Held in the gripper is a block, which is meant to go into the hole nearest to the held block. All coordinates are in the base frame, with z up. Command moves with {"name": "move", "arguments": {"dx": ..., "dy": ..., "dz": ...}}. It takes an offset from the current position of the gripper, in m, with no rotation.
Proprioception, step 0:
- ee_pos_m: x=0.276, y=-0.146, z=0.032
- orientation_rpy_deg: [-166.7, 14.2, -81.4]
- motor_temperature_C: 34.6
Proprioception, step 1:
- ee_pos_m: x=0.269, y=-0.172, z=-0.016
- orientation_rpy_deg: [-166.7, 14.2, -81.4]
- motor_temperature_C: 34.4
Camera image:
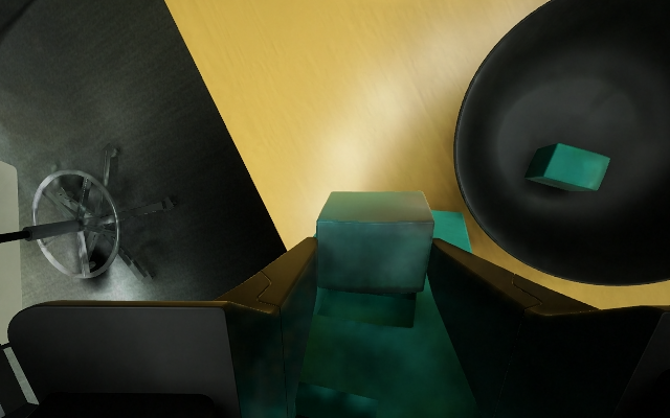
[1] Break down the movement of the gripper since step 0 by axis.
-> x=-0.007, y=-0.026, z=-0.048
